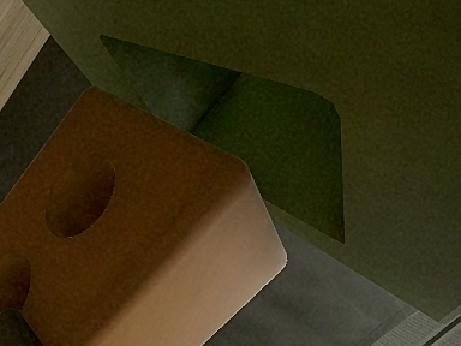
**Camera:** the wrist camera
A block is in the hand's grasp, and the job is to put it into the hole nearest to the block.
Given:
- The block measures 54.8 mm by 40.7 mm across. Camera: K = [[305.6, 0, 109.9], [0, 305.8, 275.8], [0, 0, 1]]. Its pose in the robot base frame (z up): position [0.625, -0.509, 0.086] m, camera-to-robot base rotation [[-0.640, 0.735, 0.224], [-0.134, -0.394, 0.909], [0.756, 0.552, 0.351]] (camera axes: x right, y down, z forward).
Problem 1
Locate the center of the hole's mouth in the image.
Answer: (217, 137)
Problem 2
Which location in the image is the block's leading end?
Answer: (189, 165)
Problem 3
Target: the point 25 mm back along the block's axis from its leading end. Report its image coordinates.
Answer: (123, 242)
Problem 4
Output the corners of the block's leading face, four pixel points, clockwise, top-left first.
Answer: (91, 79), (253, 158), (292, 255), (163, 168)
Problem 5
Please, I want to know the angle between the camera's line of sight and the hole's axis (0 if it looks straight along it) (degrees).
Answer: 73
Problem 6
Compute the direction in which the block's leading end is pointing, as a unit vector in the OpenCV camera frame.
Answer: [0.65, -0.73, -0.22]
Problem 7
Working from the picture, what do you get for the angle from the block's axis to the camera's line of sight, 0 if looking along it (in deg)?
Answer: 79
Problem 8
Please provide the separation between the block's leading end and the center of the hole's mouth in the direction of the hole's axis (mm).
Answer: 8
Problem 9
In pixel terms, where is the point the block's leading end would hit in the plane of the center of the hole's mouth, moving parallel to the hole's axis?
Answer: (212, 139)
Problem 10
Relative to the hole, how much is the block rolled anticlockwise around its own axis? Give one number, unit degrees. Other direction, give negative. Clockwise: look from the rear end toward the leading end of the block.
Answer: 1
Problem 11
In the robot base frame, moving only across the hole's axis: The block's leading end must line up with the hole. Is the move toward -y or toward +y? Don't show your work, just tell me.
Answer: -y
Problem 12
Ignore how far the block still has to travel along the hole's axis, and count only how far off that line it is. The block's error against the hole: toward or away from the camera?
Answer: Away
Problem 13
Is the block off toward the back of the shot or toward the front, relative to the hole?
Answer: Toward the back
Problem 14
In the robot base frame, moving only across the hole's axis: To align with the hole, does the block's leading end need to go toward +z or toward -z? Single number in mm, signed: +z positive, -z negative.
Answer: -1
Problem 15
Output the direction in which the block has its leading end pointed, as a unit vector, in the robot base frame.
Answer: [-1.00, 0.00, 0.01]
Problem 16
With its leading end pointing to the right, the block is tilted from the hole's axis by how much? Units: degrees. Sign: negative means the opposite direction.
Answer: 1
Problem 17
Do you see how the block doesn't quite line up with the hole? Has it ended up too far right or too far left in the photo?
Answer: It's ended up too far left.
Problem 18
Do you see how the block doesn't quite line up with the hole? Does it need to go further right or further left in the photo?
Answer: It needs to go further right.
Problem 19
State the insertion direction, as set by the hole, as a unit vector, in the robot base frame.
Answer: [-1.00, 0.00, 0.00]
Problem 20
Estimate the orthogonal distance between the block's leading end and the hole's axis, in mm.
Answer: 4
